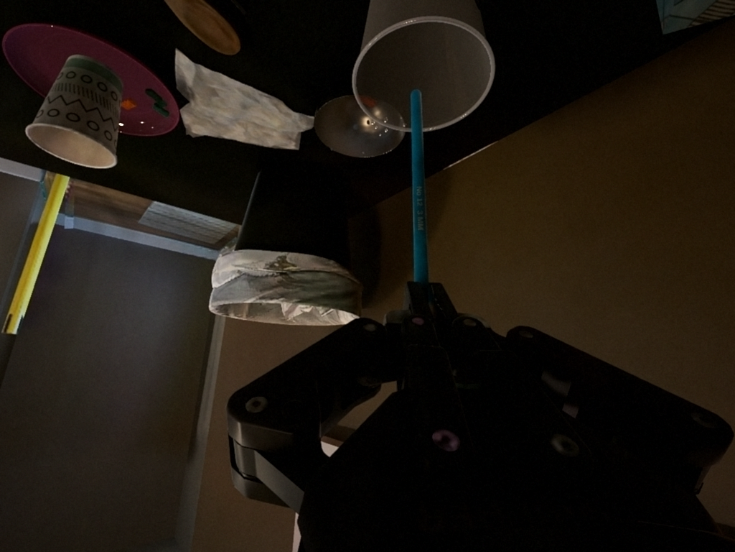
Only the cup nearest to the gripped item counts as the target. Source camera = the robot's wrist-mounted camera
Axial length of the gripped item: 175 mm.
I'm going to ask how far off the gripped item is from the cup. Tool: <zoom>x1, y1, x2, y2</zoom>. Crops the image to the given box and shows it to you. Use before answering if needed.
<zoom>310, 0, 560, 250</zoom>
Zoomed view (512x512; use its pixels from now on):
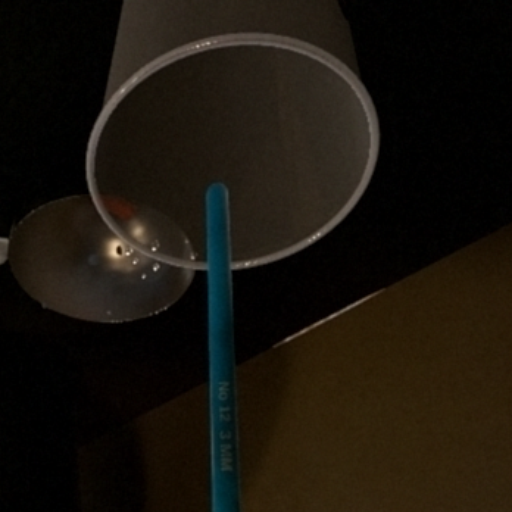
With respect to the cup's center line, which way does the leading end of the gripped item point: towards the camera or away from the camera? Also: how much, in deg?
Away, 12 deg
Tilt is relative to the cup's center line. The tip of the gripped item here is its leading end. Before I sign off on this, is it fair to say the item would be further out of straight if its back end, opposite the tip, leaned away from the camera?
No
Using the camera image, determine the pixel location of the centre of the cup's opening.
[228, 176]
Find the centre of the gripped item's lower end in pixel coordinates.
[217, 191]
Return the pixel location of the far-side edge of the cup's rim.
[227, 267]
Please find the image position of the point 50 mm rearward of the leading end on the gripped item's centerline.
[220, 295]
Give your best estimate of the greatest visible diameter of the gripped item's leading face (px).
22 px
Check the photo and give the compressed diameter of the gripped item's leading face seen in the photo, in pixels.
19 px
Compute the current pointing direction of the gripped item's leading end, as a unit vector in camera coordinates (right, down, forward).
[0.05, -0.89, 0.46]
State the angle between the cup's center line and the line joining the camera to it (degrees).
46 deg
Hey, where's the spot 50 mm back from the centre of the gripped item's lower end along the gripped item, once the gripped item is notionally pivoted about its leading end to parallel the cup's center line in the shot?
[216, 319]
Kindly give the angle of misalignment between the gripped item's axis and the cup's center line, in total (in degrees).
12 deg
